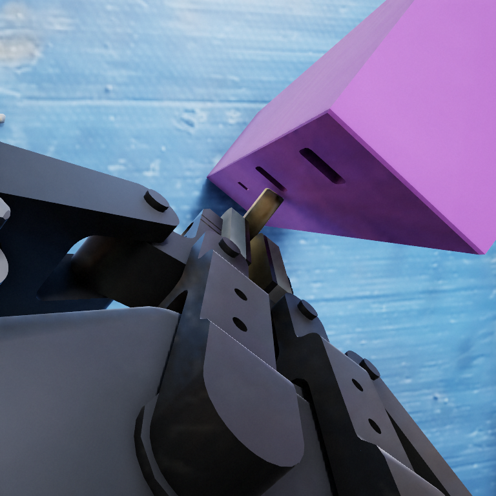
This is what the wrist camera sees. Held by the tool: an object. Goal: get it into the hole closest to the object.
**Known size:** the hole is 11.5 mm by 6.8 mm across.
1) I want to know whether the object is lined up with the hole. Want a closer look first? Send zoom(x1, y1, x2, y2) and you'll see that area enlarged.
zoom(230, 150, 330, 250)
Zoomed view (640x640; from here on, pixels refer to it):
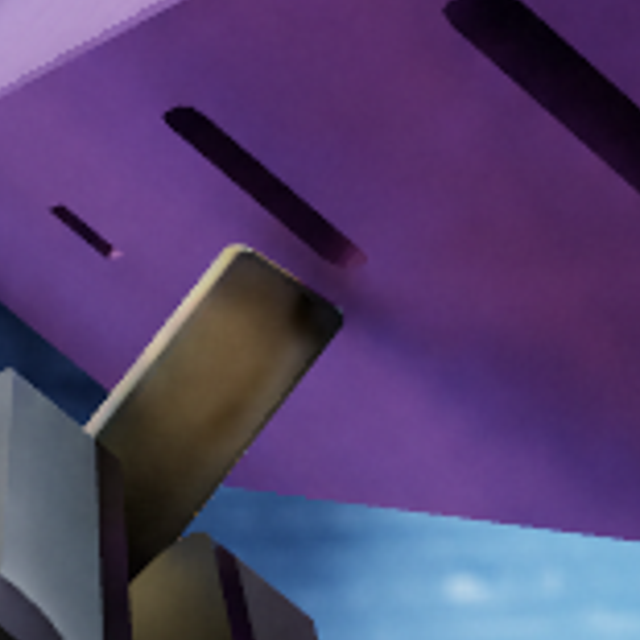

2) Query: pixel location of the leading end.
[296, 272]

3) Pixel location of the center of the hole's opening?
[264, 188]

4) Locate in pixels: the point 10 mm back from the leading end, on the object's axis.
[174, 429]

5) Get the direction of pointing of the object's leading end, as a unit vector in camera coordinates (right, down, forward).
[0.61, -0.79, 0.08]

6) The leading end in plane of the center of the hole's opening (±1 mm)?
Yes

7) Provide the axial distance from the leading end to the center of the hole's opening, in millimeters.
0.5 mm

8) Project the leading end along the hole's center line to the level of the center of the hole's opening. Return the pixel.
[302, 264]

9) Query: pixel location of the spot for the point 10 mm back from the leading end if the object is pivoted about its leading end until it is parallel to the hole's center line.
[174, 428]

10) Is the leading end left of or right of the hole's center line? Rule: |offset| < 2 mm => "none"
Right

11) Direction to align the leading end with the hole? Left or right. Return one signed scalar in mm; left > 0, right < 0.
3.7

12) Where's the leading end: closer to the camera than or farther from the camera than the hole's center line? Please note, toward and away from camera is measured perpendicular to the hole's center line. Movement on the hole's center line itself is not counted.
Farther

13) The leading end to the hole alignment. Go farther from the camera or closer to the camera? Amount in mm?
Closer, 8.3 mm
